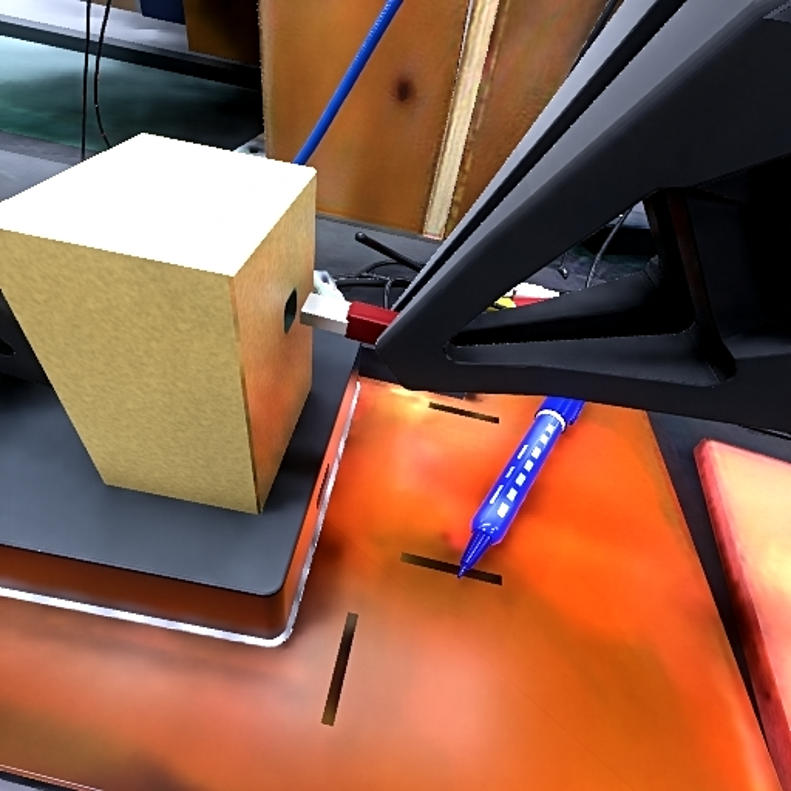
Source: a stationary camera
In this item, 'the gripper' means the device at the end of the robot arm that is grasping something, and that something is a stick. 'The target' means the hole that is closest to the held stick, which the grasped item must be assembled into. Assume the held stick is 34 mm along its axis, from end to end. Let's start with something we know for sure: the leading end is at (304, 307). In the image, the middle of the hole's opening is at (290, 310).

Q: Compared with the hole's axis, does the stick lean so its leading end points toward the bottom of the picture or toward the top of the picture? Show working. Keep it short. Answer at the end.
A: Leading end at (304, 307)
10 mm back along its center line: (348, 318)
If it were straight, that would be at (348, 316)
The difference has a component of 2.4 px toward the bottom of the picture
At about 4.49 px/mm, that's 2.4 / 4.49 = 0.5 mm
Its back end leans asin(0.5 / 10) = 3° that way, so its leading end points toward the top of the picture
Final answer: Up

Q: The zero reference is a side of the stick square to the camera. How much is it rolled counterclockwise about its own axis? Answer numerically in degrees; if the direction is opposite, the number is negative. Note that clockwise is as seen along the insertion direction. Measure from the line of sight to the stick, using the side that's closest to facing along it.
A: +35
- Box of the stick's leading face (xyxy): [299, 291, 310, 324]
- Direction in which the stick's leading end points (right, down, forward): [-0.97, -0.24, -0.05]
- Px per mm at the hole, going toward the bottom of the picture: 4.6
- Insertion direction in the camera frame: [-0.98, -0.20, -0.01]
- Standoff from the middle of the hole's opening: 2.5 mm
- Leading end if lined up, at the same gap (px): (301, 313)
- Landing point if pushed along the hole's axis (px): (293, 305)
